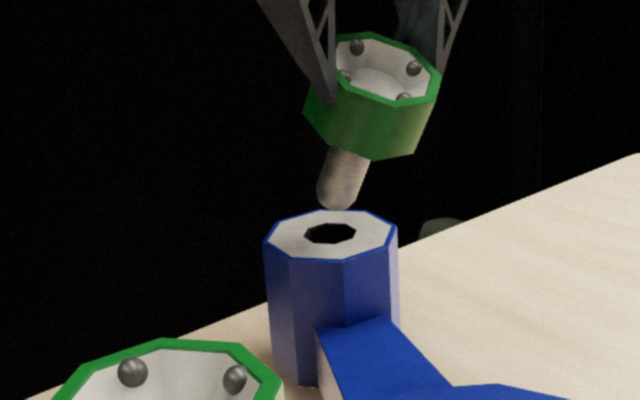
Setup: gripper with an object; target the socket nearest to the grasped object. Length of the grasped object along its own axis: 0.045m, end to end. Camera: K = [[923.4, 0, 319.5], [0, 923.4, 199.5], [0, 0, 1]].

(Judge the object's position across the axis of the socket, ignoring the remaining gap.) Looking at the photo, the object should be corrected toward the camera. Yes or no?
No
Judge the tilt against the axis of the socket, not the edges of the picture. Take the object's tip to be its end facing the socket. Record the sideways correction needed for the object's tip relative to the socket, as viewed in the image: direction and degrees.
Right, 18°
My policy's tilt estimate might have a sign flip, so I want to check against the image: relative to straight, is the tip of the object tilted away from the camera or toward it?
The tip is tilted away from the camera.
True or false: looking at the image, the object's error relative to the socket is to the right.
True
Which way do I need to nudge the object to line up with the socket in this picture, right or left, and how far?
Left, 1.5 mm
